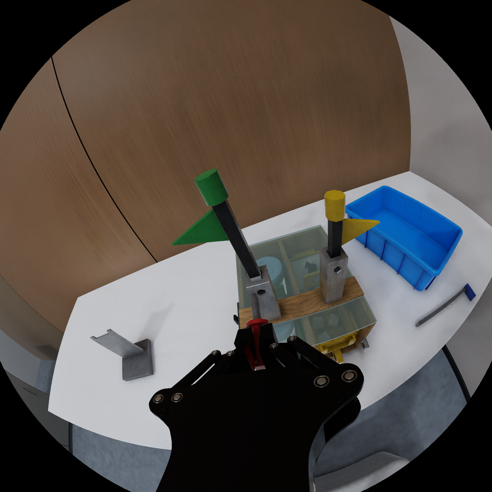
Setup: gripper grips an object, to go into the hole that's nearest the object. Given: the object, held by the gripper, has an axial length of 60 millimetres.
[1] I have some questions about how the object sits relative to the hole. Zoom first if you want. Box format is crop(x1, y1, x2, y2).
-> crop(200, 260, 300, 360)
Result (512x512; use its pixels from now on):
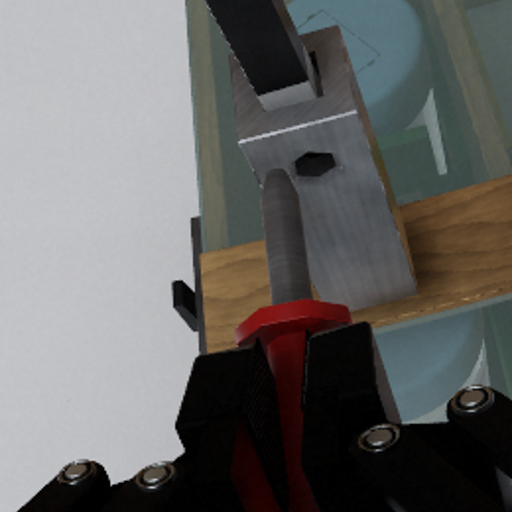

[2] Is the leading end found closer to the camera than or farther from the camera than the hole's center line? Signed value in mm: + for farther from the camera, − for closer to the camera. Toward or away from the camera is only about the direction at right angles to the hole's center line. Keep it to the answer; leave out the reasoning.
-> -9.2

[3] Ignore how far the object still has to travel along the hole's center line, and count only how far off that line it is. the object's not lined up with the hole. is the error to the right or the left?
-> to the left

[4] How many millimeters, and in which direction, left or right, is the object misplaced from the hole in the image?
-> 6.3 mm, left
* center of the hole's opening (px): [314, 167]
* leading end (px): [276, 173]
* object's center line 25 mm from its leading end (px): [294, 313]
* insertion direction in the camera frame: [-0.08, -0.63, 0.77]
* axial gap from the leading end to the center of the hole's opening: 6.5 mm
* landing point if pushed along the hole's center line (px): [271, 141]
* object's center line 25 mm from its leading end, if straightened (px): [295, 311]
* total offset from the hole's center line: 11.1 mm
